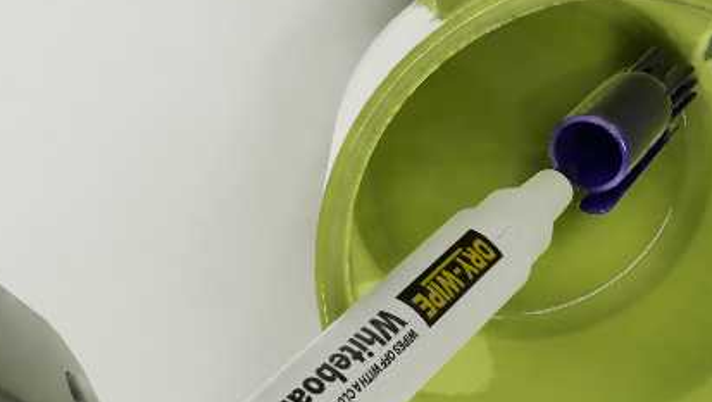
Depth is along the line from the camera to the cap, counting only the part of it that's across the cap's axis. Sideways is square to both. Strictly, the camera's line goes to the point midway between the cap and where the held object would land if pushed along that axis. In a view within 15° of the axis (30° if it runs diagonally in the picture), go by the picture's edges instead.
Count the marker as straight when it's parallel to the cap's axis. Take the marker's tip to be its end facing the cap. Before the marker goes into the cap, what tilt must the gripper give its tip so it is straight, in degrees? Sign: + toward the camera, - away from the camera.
-5°

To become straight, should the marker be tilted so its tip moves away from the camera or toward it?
It should be tilted so its tip moves away from the camera.

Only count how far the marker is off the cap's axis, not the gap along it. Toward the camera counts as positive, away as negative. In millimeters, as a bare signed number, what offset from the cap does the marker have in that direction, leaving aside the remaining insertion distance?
8.0

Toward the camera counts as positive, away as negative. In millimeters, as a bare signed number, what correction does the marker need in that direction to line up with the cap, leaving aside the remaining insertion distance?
-8.0
